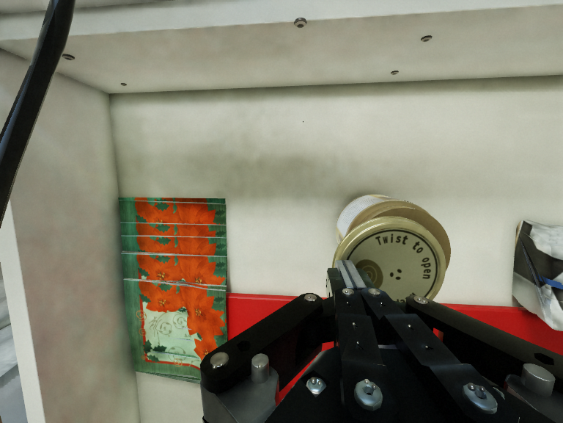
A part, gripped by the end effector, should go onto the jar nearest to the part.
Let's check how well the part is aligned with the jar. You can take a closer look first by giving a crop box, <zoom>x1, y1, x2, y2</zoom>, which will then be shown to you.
<zoom>270, 140, 520, 390</zoom>
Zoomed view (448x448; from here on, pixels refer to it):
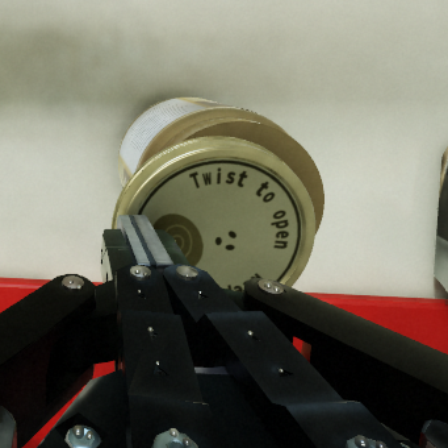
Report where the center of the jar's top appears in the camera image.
[235, 204]
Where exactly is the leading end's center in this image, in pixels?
[207, 228]
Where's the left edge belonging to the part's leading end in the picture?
[110, 227]
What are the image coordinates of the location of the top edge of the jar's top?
[241, 120]
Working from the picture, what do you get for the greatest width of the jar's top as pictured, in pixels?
176 px
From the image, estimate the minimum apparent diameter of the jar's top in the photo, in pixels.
161 px
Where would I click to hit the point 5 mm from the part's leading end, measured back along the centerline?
[212, 234]
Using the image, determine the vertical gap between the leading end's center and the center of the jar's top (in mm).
8 mm
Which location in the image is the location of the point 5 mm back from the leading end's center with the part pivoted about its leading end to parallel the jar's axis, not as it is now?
[211, 233]
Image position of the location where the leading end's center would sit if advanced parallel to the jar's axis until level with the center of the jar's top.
[200, 221]
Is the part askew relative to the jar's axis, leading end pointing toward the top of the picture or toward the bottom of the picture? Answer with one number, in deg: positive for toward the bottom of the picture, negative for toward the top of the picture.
-5
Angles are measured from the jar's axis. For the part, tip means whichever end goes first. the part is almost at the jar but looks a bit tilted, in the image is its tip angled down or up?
its tip is angled up.
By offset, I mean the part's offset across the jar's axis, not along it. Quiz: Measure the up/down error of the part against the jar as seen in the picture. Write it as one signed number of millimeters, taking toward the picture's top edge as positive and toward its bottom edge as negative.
-7 mm
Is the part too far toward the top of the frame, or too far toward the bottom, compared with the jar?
Too far toward the bottom
